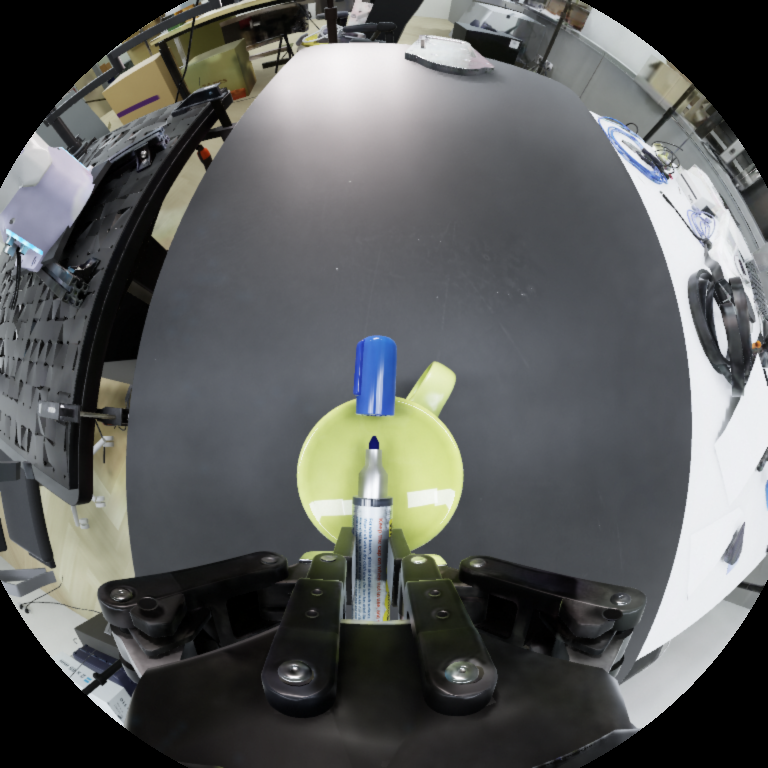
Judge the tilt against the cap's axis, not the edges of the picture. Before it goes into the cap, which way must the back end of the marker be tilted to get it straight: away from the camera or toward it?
The back end must be tilted 6° away from the camera.
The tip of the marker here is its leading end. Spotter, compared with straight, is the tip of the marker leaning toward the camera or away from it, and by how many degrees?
Away from the camera, 6°
